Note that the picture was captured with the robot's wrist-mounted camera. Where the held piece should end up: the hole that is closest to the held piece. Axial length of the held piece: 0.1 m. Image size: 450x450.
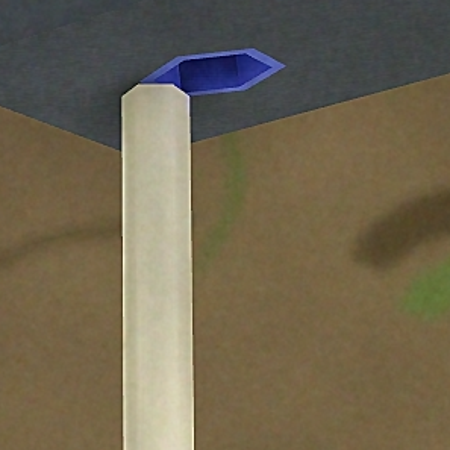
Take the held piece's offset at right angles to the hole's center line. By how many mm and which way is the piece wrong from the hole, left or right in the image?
4 mm left
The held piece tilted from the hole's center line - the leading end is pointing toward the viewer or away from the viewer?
Away
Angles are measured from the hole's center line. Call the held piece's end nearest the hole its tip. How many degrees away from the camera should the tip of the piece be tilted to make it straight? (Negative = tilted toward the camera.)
-6°
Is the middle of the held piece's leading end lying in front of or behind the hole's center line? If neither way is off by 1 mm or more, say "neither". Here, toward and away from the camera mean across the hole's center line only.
Behind
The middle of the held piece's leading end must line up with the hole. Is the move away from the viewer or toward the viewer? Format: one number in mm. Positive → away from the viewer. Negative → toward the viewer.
-2
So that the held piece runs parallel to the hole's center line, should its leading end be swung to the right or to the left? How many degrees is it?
Left, 6°
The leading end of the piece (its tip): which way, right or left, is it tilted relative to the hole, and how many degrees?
Right, 6°
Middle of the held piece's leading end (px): (155, 96)
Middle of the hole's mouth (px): (212, 73)
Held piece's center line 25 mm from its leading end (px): (158, 440)
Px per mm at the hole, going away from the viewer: 4.7
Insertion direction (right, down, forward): [-0.12, -0.99, 0.08]
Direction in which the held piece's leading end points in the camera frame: [-0.02, -0.98, 0.19]
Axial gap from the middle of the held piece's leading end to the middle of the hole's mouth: 1 mm
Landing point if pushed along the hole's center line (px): (154, 88)
